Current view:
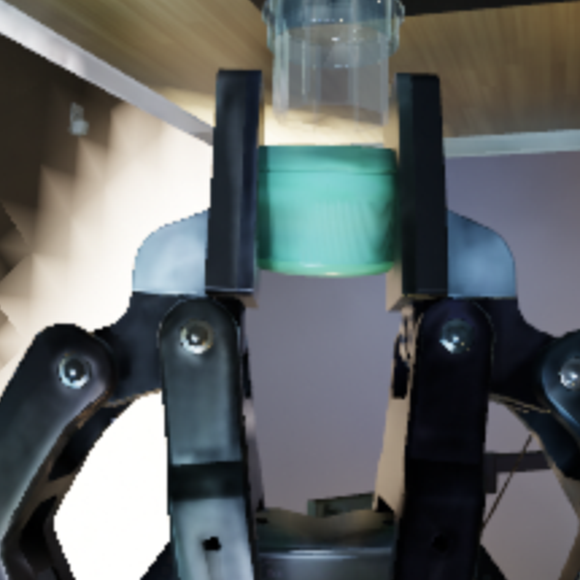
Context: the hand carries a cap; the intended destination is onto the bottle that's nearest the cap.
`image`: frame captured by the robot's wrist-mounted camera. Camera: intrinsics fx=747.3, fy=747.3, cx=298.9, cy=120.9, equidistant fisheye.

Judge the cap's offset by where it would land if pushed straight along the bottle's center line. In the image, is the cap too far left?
Yes
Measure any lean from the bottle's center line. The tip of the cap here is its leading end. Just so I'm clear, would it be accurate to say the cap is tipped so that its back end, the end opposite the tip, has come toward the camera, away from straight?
No
